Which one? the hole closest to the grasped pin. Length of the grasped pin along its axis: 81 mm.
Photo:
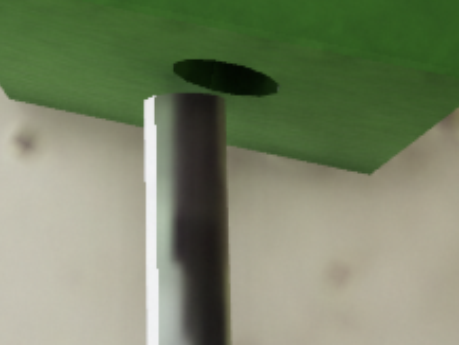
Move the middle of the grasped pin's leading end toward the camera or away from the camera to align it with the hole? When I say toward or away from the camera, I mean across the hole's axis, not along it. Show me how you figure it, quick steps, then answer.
Leading end at [184, 102], hole at [225, 78]
Gap along the axis ≈ 2.3 mm
Pushed straight in, it lands at [189, 82]
Its miss has a component of 11.5 px away from the camera
Scale that way ≈ 2.47 px/mm
Offset = 11.5 / 2.47 = 4.7 mm
Final answer: Toward
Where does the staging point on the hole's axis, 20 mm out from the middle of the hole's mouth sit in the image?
[186, 261]
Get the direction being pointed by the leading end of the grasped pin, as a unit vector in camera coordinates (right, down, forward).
[-0.02, -0.99, 0.17]
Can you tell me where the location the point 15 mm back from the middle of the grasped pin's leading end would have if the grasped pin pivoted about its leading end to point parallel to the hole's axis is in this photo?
[156, 232]
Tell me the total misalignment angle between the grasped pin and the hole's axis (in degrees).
13°
